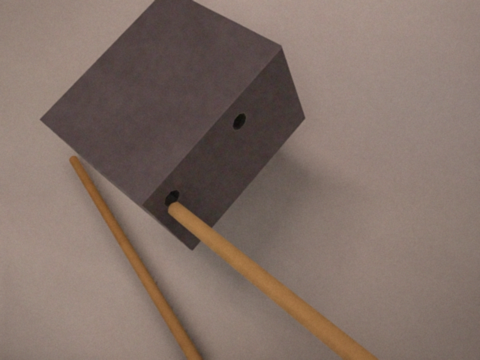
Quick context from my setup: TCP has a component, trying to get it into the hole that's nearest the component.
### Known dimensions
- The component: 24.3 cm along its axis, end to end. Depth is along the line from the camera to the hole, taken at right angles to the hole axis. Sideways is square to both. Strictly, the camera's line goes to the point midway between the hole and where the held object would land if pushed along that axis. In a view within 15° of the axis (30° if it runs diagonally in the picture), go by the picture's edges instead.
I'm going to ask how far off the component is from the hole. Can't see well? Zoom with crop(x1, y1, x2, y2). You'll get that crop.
crop(120, 170, 220, 270)
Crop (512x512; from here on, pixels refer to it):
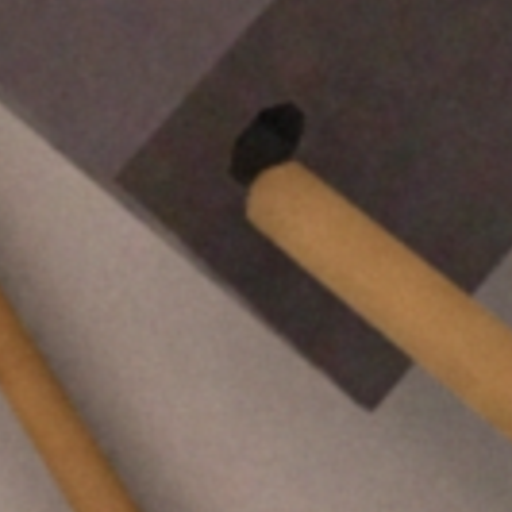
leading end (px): [265, 185]
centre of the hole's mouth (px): [267, 144]
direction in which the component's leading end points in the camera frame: [-0.72, -0.51, 0.47]
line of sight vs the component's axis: 58.0°
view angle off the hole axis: 56.2°
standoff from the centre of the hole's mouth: 0.0014 m
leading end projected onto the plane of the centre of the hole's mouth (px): [250, 173]
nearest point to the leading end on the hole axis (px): [282, 156]
